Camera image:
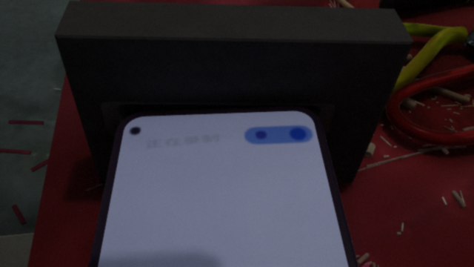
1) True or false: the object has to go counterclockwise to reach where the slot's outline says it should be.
False.

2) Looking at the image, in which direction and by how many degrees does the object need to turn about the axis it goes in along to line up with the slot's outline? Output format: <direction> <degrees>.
clockwise 4

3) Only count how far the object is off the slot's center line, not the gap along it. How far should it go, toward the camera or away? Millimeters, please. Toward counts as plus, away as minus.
-2 mm

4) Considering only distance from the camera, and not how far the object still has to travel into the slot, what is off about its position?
It is too close to the camera

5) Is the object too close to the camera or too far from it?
Too close
